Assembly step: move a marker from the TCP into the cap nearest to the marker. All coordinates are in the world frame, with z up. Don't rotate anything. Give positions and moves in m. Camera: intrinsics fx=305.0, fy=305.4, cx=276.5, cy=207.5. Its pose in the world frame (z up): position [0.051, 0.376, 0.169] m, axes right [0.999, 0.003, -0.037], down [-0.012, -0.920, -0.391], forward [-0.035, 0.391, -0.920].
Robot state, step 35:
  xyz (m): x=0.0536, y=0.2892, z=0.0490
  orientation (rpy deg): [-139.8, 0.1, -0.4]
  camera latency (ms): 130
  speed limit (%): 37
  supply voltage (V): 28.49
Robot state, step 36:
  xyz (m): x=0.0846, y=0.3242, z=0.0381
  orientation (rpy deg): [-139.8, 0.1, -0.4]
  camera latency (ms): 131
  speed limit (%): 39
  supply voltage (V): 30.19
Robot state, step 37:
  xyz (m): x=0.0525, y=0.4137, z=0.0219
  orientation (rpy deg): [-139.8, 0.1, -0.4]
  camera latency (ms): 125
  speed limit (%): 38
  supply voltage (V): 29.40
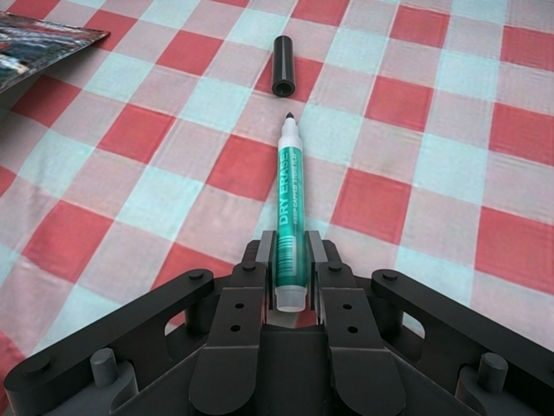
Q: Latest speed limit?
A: 38%
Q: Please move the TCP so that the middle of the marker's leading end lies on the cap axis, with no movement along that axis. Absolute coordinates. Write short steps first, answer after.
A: Now at x=0.0525, y=0.4137, z=0.0219
Move by x=-0.0041, y=0.0000, z=0.0022
x: 0.0525 - 0.0041 = 0.0484
y: 0.4137 + 0.0000 = 0.4137
z: 0.0219 + 0.0022 = 0.0241
Answer: x=0.0484, y=0.4137, z=0.0241
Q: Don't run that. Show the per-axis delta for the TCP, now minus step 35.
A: x=-0.0011, y=0.1245, z=-0.0271
